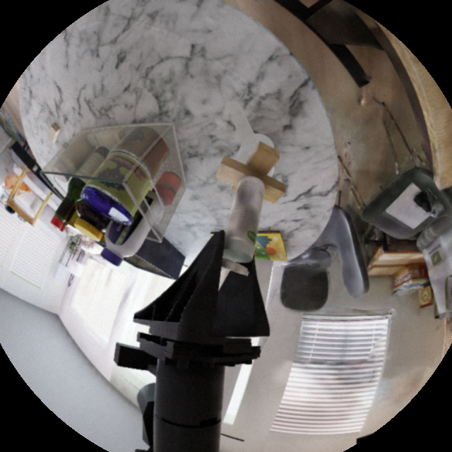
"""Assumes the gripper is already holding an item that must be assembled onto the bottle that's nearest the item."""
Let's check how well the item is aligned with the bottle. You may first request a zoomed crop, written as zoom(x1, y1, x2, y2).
zoom(170, 220, 270, 320)
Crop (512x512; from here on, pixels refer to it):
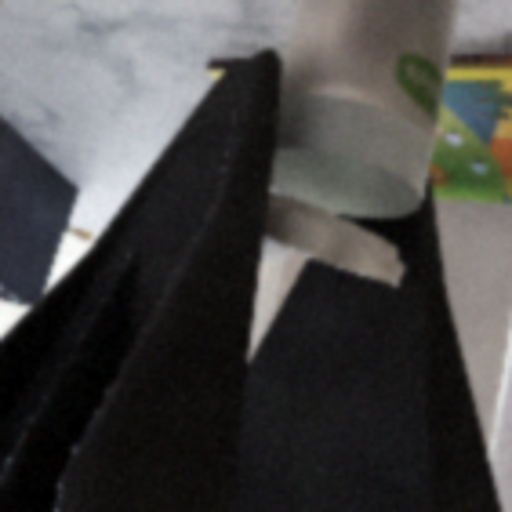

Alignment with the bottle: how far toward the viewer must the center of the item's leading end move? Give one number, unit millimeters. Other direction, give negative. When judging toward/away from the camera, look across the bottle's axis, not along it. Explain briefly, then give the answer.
Leading end at (307, 213), bottle at (336, 186)
Gap along the axis ≈ 5.0 mm
Pushed straight on, it lands at (315, 185)
Its miss has a component of 3.5 px away from the viewer
Scale that way ≈ 2.09 px/mm
Offset = 3.5 / 2.09 = 1.7 mm
So: 1.7

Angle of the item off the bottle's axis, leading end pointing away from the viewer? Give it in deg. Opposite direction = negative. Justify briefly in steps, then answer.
If it were straight, the item would be seen about 72° from end-on
It's seen about 83° from end-on
Its tail end leans 83 - 72 = 11° away from the viewer, so its leading end points toward the viewer
So: -11

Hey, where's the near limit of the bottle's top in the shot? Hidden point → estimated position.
(345, 155)

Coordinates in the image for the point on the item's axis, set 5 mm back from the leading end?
(297, 242)

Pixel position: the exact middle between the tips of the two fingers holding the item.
(331, 113)

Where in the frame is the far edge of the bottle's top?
(328, 212)

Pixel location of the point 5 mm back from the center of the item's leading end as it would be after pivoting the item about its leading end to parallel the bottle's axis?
(300, 242)

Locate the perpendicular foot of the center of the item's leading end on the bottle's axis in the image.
(329, 215)
